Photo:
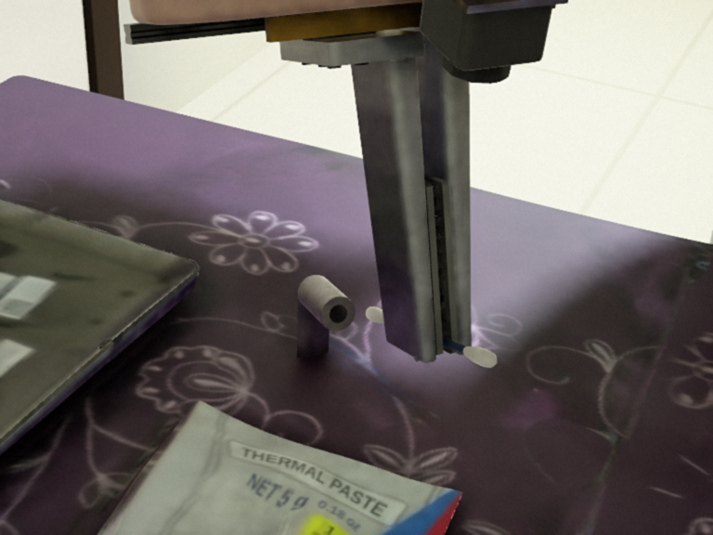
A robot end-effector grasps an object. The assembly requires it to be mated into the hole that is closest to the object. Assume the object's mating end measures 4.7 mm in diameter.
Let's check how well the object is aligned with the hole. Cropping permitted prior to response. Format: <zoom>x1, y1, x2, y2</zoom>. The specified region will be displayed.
<zoom>280, 260, 390, 370</zoom>
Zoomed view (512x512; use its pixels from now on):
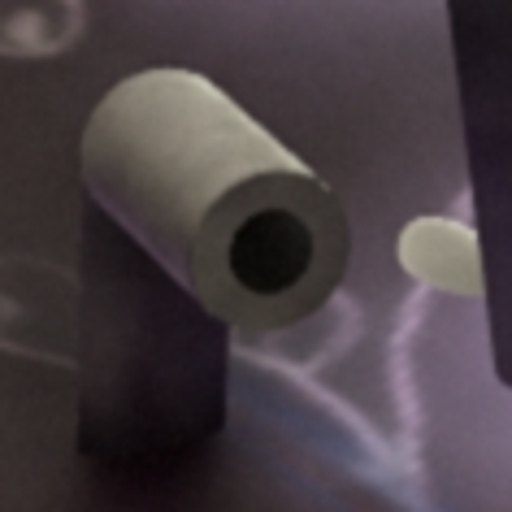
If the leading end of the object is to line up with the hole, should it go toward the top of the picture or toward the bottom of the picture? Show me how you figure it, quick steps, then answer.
Leading end at (412, 241), hole at (270, 251)
Gap along the axis ≈ 16.6 mm
Pushed straight in, it lands at (329, 169)
Its miss has a component of 75.5 px toward the top of the picture
Scale that way ≈ 13.29 px/mm
Offset = 75.5 / 13.29 = 5.7 mm
Answer: Down
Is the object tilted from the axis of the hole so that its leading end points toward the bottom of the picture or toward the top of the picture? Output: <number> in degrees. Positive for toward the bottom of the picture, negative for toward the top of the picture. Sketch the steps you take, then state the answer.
Leading end at (412, 241)
10 mm back along its center line: (473, 266)
If it were straight, that would be at (465, 288)
The difference has a component of 20.5 px toward the top of the picture
At about 14.05 px/mm, that's 20.5 / 14.05 = 1.5 mm
Its tail end leans asin(1.5 / 10) = 9° that way, so its leading end points toward the bottom of the picture
Answer: 9
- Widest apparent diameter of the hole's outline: 89 px
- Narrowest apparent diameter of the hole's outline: 79 px
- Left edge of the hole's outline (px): (228, 256)
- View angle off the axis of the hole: 27 deg
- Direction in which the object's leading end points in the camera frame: [-0.40, -0.13, 0.91]
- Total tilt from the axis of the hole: 9 deg
